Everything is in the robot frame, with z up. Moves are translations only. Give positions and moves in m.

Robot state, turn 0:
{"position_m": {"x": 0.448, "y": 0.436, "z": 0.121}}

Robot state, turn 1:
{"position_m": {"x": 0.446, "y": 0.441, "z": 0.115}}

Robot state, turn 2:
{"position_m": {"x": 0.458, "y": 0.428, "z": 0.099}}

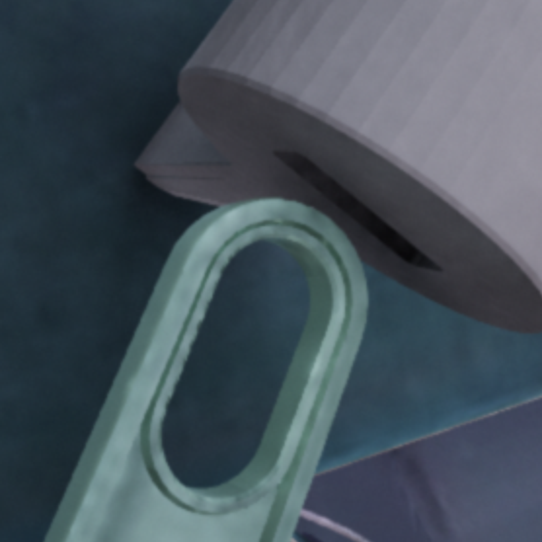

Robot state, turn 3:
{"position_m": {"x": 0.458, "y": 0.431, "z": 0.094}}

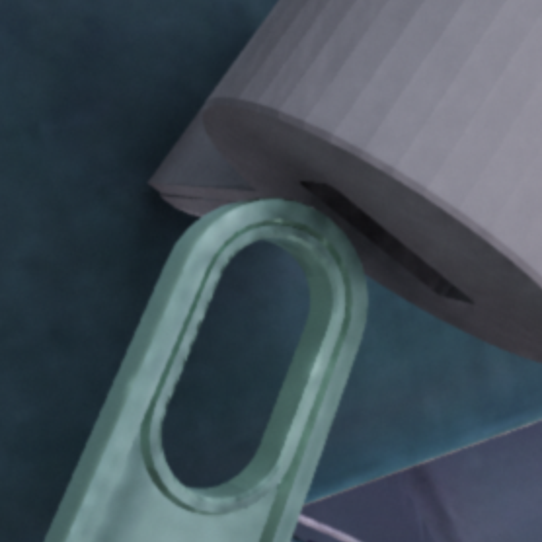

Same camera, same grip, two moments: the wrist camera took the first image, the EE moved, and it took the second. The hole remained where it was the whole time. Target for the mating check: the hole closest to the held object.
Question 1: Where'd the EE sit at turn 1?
{"x": 0.446, "y": 0.441, "z": 0.115}
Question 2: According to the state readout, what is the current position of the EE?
{"x": 0.458, "y": 0.431, "z": 0.094}
